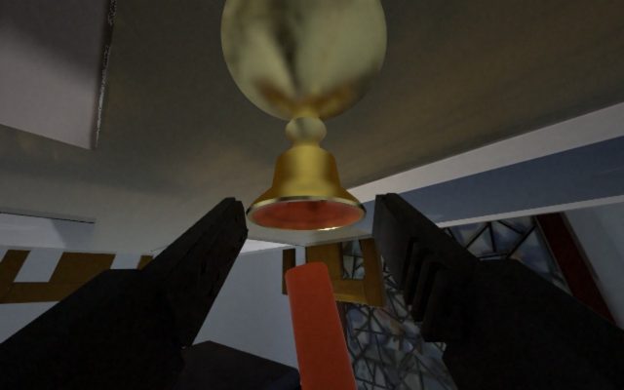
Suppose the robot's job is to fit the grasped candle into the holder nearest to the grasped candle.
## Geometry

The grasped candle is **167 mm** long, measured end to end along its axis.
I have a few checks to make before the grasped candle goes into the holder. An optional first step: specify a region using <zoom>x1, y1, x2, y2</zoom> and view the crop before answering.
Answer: <zoom>180, 140, 420, 380</zoom>
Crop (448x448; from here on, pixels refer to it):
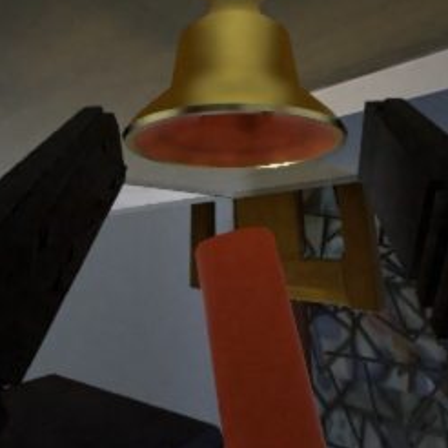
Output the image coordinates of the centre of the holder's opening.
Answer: (236, 148)
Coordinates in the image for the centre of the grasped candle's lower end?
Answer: (233, 237)
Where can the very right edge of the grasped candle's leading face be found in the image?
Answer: (271, 228)
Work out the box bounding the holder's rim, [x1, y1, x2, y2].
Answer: [137, 115, 333, 167]
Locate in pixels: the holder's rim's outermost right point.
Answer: (330, 146)
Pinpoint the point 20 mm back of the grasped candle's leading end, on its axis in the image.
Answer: (267, 407)
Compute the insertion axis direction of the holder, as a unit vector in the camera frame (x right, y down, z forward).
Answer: [-0.02, -0.93, 0.37]
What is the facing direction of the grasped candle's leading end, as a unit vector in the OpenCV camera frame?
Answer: [-0.22, -0.85, 0.48]
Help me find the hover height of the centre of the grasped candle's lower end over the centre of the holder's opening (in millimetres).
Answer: 13.5 mm
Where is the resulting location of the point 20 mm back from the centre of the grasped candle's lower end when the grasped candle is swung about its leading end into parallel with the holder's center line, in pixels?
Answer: (234, 405)
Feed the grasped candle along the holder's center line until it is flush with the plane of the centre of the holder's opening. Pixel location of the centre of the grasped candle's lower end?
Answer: (232, 148)
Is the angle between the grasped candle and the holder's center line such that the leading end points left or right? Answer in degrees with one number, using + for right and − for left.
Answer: -11
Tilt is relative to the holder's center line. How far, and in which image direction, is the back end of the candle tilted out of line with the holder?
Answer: 11° to the right
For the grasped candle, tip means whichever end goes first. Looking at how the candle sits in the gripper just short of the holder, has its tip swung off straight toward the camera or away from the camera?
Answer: Its tip has swung 8° away from the camera.
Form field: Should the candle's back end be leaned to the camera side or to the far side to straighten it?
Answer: The back end should be leaned 8° to the far side.
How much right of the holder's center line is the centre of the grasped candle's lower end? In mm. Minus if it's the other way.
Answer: -0.5
